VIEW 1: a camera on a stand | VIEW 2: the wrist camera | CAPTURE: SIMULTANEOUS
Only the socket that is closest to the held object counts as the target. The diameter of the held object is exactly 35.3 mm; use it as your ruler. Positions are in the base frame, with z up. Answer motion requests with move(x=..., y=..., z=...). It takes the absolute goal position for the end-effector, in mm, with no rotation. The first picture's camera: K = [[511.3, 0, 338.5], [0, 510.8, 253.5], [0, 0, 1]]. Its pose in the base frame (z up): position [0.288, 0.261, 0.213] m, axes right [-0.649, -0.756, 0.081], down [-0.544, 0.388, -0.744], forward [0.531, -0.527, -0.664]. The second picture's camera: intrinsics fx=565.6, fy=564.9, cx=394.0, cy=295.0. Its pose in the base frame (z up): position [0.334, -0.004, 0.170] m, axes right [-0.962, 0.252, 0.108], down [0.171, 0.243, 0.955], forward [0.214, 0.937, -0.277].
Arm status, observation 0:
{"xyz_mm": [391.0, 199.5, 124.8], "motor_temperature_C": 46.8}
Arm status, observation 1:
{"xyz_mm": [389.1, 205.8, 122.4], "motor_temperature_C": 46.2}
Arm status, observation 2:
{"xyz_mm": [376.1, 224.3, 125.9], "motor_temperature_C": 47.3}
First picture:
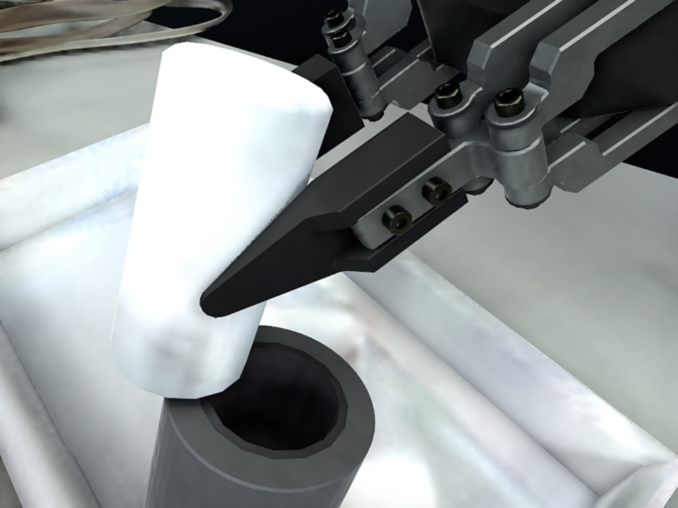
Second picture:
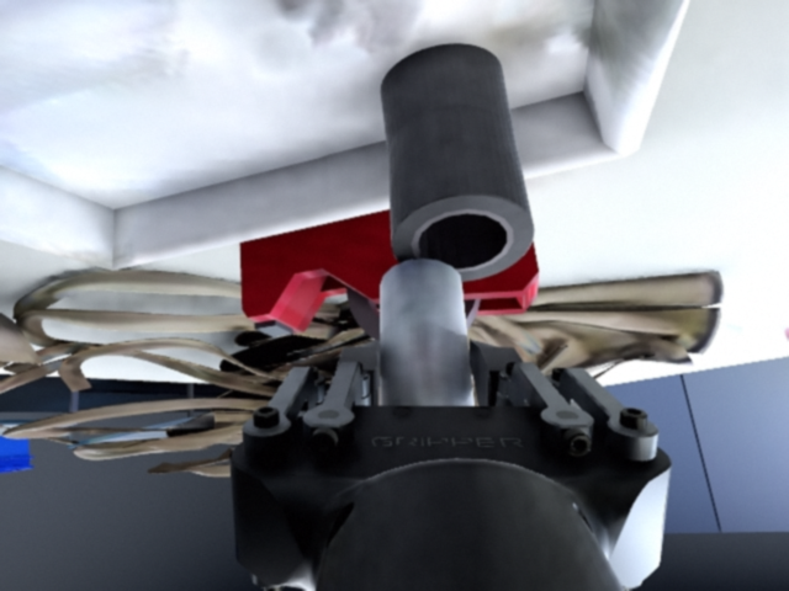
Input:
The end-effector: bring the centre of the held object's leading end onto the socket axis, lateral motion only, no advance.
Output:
move(x=354.1, y=207.1, z=120.7)
